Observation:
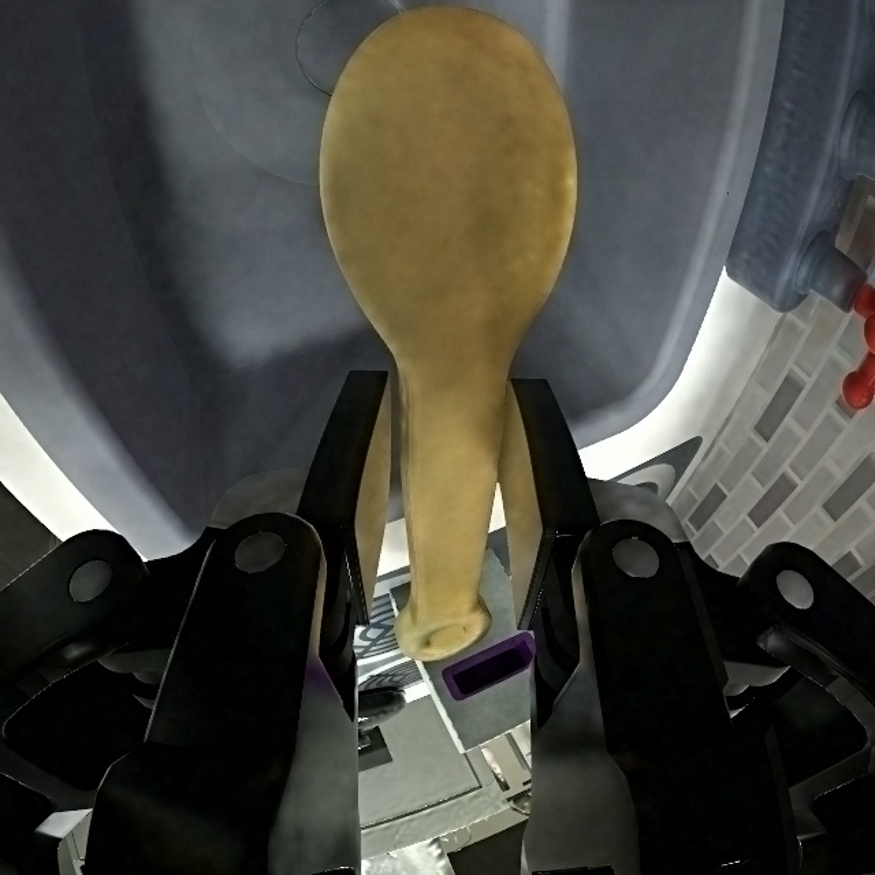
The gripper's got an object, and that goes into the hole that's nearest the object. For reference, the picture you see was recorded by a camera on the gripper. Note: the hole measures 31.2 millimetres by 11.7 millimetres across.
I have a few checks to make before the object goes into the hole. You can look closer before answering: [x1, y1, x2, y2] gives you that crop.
[210, 310, 650, 750]
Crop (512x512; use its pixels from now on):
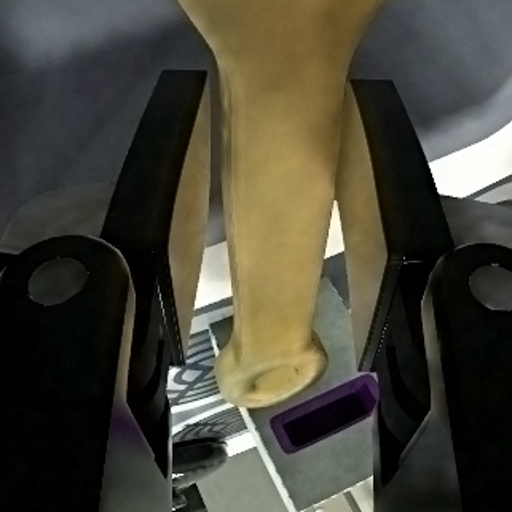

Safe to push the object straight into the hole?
Not yet. Tilt the object's back end 14.1 degrees toward the bottom of the picture, pivoting on its leading end. Turn it 7.0 degrees anticlockwise, as seen from its back end. Shift the object 19.4 mm to the right and 1.8 mm toward the bottom of the picture. Then guide it straight in.

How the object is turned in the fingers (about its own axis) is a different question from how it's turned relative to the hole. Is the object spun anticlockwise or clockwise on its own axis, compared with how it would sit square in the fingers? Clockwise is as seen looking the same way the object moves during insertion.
anticlockwise
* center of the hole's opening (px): [329, 413]
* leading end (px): [270, 392]
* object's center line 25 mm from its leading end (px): [272, 345]

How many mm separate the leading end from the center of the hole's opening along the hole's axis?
Can't tell exactly when looking along the axis: probably 15 to 33 mm. A side view would help.
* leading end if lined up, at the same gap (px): [338, 397]
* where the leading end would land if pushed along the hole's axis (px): [269, 409]
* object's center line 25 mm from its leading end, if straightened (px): [271, 367]
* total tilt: 14.1 degrees
